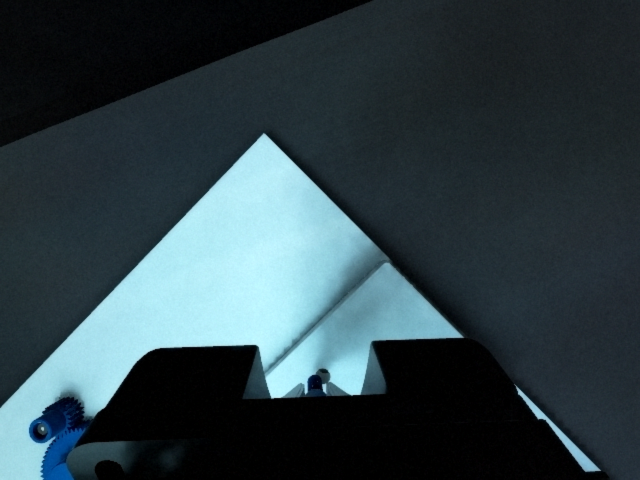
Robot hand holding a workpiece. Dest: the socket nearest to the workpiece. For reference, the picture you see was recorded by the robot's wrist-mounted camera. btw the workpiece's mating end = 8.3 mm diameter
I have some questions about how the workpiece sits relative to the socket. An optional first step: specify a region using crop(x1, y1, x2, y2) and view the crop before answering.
crop(260, 340, 360, 440)
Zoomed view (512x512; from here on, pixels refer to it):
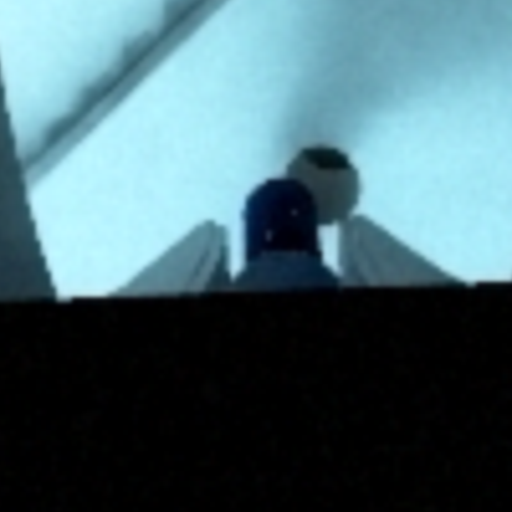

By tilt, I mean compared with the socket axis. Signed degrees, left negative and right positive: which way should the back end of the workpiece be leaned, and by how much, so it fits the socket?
-7.5°

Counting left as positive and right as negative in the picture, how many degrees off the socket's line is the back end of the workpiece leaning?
-7.5°

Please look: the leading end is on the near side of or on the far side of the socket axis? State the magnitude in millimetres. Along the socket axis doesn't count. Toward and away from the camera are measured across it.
Far side, 0.9 mm

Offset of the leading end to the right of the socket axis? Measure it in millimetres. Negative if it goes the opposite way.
-4.0
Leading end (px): [279, 212]
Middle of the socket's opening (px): [321, 186]
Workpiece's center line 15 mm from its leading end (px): [282, 283]
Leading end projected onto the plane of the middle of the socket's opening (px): [286, 185]
